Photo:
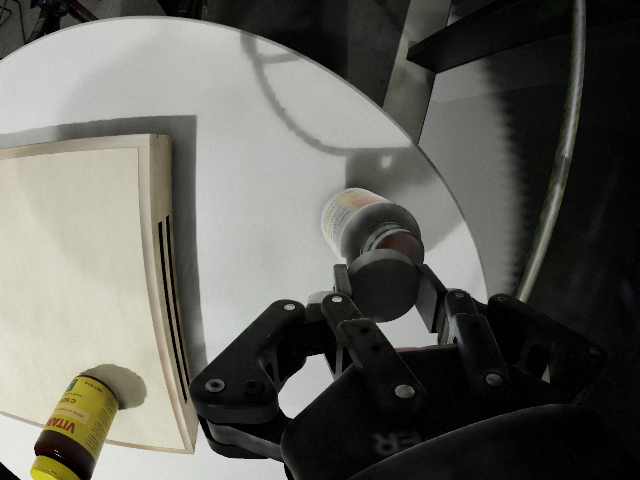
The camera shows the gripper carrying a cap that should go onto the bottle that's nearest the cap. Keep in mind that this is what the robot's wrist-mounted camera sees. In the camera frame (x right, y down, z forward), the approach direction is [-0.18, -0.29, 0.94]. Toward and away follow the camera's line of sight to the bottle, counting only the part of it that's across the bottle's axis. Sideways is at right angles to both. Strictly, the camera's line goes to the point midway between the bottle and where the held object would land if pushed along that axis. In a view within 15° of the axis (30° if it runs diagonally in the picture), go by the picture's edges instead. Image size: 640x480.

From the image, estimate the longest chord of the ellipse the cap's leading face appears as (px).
74 px
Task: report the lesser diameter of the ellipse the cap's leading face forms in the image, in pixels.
61 px
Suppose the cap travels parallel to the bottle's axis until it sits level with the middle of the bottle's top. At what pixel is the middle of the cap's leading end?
(373, 273)
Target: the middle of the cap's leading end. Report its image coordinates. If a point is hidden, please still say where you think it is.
(380, 281)
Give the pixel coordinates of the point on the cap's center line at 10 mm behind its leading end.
(383, 292)
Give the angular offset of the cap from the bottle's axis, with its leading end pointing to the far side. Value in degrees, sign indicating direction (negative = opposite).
1
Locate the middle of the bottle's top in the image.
(398, 259)
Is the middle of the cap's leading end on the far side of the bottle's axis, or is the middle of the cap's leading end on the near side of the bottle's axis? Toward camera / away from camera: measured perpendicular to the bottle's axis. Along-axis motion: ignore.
Near side
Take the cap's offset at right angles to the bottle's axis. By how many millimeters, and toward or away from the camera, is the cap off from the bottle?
6 mm toward the camera.
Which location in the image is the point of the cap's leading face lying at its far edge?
(401, 302)
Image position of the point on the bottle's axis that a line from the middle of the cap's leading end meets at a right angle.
(406, 267)
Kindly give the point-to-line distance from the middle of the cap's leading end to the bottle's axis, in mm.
17 mm
